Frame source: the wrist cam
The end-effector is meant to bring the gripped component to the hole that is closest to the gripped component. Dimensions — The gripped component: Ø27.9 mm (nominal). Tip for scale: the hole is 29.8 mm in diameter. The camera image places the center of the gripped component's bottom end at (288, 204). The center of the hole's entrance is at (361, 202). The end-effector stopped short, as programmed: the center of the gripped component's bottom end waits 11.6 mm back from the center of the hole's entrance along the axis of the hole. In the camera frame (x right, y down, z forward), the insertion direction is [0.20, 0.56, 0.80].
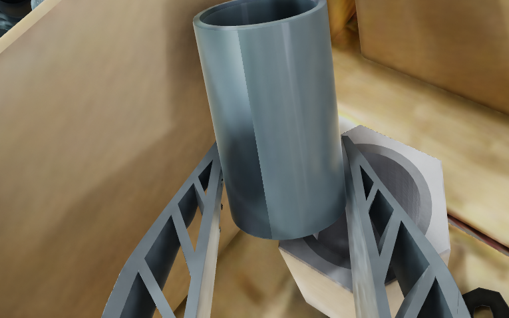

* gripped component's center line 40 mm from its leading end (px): (264, 46)

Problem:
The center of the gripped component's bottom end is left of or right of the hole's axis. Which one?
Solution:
left

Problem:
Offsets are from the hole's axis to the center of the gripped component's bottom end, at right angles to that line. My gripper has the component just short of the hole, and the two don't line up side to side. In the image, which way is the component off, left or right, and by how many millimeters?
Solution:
Left, 17.5 mm
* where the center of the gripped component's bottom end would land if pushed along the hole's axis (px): (296, 223)
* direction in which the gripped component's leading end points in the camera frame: [0.14, 0.91, 0.39]
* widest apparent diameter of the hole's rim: 118 px
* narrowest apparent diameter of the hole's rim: 107 px

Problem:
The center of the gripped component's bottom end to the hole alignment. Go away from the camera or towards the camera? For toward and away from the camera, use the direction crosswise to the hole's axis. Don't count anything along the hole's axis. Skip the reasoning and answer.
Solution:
away

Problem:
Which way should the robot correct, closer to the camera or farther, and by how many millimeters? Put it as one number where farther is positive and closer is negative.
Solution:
+1.0 mm
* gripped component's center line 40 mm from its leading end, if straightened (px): (251, 113)

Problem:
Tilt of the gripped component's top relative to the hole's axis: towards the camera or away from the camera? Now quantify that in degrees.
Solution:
away, 31°

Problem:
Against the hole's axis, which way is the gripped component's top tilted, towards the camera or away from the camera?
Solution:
away
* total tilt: 32°
